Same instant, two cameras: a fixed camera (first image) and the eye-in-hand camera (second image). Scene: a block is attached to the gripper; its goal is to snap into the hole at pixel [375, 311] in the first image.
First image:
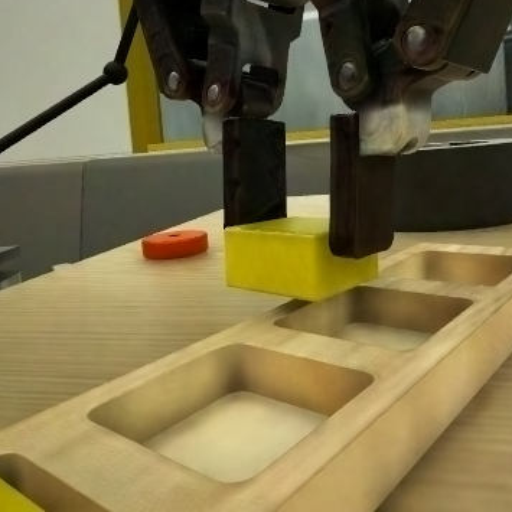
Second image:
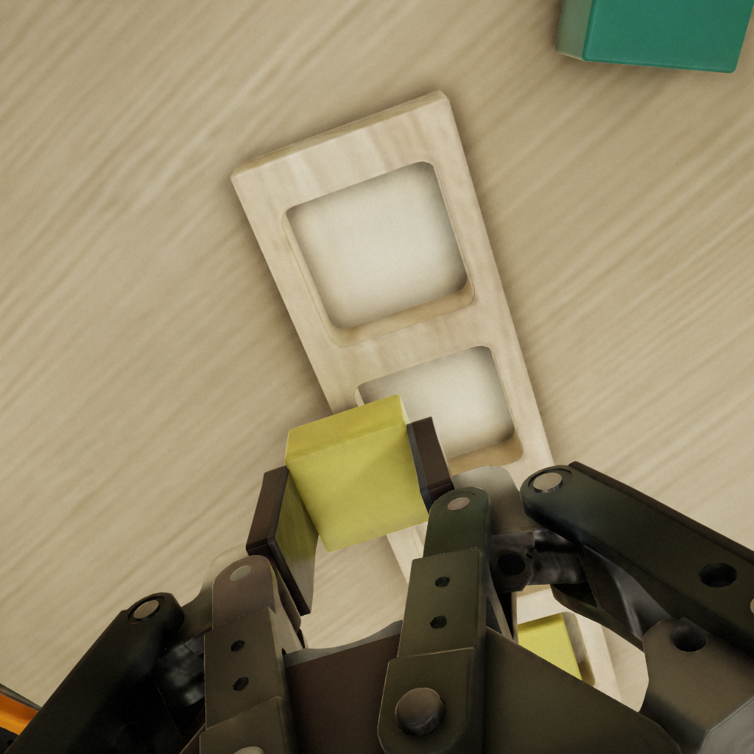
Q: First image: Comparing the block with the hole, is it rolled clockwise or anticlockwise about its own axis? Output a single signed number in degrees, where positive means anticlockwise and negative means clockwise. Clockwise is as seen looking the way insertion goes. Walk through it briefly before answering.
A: Across its leading end, its midline runs from [261, 276] to [350, 290]
Matched to the hole, that would run from [261, 276] to [350, 290]
So it's rolled about 0°
So: 0
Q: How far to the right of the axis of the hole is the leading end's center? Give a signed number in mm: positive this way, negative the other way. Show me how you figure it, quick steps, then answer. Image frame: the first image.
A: Leading end at [303, 282], hole at [375, 311]
Gap along the axis ≈ 4.9 mm
Pushed straight in, it lands at [304, 300]
Its miss has a component of 69.2 px to the left
Scale that way ≈ 3.72 px/mm
Offset = 69.2 / 3.72 = 18.6 mm
So: -18.6
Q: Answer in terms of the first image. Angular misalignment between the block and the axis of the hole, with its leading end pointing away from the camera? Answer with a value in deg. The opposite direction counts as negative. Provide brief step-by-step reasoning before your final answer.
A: If it were straight, the block would be seen about 75° from end-on
It's seen about 77° from end-on
Its back end leans 77 - 75 = 2° further from the camera, so its leading end points nearer to the camera
So: -2
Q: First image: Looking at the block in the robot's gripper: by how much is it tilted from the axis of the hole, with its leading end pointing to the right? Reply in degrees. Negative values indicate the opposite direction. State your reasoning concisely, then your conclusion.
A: Leading end at [303, 282]
10 mm back along its center line: [302, 247]
If it were straight, that would be at [300, 247]
The difference has a component of 1.7 px to the right
At about 3.55 px/mm, that's 1.7 / 3.55 = 0.5 mm
Its back end leans asin(0.5 / 10) = 3° that way, so its leading end points to the left
So: -3
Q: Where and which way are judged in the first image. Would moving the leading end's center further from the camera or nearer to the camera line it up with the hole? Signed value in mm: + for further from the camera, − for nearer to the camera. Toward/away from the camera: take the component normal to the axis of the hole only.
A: -13.8
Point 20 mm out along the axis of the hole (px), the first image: [369, 233]
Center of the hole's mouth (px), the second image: [440, 424]
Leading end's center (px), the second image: [362, 457]
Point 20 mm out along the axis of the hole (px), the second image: [449, 464]
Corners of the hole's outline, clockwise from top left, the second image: [349, 387], [491, 341], [526, 458], [395, 498]
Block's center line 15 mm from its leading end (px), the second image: [363, 486]
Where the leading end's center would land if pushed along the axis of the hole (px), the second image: [361, 447]
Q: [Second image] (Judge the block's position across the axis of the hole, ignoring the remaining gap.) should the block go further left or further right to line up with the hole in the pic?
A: further right
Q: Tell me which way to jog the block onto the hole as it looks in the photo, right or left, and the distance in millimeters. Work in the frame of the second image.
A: Right, 22.7 millimeters
